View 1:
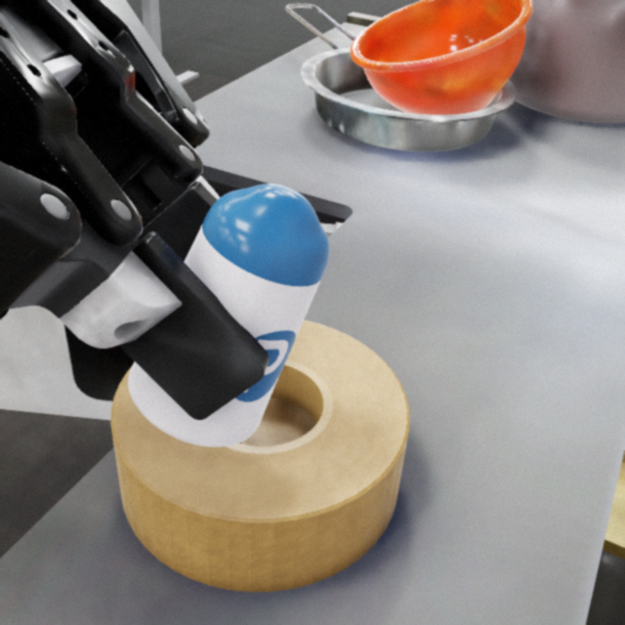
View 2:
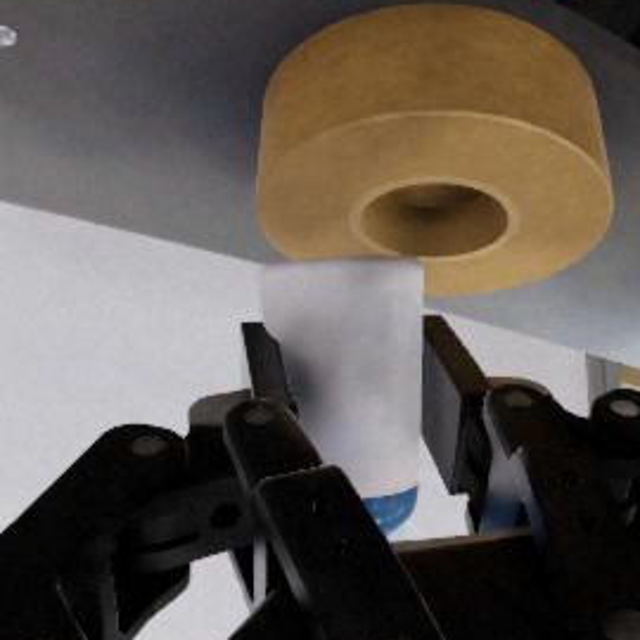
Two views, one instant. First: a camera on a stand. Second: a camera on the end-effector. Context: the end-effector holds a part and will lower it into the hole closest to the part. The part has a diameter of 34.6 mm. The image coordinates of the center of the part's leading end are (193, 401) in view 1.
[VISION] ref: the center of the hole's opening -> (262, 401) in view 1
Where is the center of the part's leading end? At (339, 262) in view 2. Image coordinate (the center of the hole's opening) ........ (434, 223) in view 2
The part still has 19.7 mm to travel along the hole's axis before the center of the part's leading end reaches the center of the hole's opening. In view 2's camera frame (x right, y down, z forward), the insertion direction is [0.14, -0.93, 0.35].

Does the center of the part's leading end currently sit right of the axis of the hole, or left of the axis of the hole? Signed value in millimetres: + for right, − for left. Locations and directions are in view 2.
-21.1

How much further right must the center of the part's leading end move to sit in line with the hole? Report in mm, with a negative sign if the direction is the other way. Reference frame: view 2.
21.1

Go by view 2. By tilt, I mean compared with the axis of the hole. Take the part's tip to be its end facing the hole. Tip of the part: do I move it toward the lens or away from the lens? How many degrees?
Away from the lens, 22°

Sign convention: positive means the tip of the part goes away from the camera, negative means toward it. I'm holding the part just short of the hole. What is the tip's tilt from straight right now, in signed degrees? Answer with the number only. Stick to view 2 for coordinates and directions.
-22

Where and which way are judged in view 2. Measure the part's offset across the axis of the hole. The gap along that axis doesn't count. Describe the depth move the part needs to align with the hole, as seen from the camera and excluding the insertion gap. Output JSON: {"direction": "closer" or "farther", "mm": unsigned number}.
{"direction": "farther", "mm": 17.7}

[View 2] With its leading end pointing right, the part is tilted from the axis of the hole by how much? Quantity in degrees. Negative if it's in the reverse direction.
-5

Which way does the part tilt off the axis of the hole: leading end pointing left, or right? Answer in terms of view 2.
Left
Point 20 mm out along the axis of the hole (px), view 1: (263, 347)
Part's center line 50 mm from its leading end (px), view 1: (270, 233)
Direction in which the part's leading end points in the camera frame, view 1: [-0.41, 0.79, 0.45]
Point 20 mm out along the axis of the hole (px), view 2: (435, 301)
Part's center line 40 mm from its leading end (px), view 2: (348, 455)
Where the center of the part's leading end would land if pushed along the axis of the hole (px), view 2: (342, 181)
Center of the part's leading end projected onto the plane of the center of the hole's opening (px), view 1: (196, 456)
